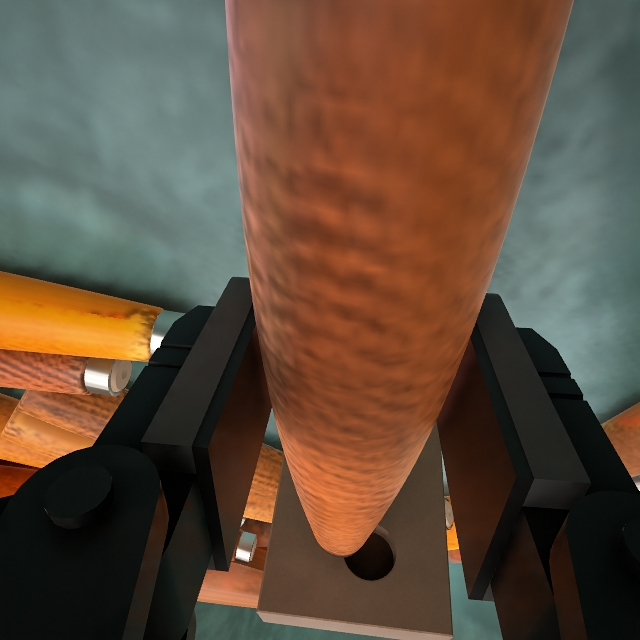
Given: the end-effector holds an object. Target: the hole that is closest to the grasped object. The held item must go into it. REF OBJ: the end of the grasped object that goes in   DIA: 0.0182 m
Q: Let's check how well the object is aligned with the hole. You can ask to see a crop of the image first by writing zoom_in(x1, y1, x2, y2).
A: zoom_in(240, 430, 450, 640)
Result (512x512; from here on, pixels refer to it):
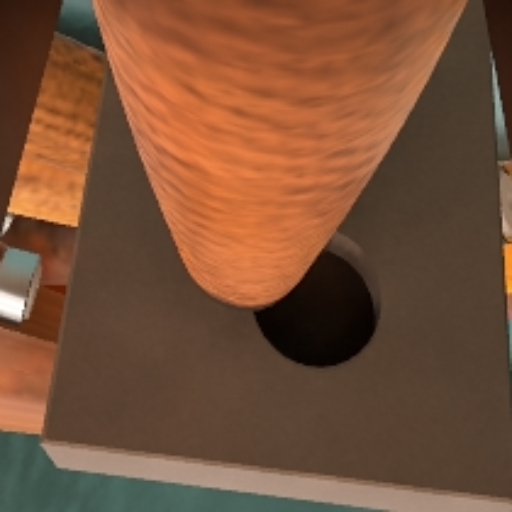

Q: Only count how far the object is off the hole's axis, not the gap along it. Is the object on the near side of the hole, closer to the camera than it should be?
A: No

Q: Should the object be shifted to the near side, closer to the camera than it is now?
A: Yes

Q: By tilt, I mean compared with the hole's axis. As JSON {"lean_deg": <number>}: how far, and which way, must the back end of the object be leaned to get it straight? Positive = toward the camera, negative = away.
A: {"lean_deg": -4}

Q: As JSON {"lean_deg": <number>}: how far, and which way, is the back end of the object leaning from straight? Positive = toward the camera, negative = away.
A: {"lean_deg": 4}

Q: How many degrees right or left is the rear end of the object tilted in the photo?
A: 2° right.

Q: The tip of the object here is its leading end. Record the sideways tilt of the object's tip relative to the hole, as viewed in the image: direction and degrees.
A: Left, 2°
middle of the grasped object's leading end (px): (244, 249)
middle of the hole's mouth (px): (315, 294)
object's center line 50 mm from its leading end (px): (254, 149)
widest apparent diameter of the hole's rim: 142 px
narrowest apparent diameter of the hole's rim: 128 px
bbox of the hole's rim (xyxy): [251, 226, 381, 366]
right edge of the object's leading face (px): (300, 259)
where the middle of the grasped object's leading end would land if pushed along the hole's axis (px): (244, 256)
